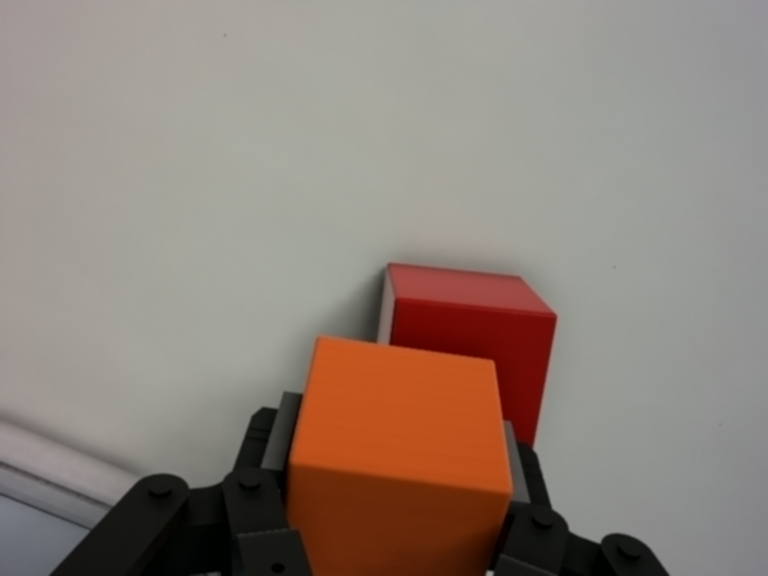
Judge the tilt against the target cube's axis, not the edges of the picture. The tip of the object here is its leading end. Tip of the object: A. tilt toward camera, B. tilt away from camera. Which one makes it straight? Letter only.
B
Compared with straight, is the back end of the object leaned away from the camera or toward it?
Away from the camera
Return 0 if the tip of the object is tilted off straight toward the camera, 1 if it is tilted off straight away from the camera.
0
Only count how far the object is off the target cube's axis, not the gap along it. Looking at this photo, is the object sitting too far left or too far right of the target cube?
It's sitting too far left.
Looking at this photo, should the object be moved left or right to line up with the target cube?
It should be moved right.
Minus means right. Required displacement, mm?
-23.6 mm
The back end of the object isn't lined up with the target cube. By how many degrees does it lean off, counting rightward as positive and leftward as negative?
-9°
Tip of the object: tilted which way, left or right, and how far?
9° to the right
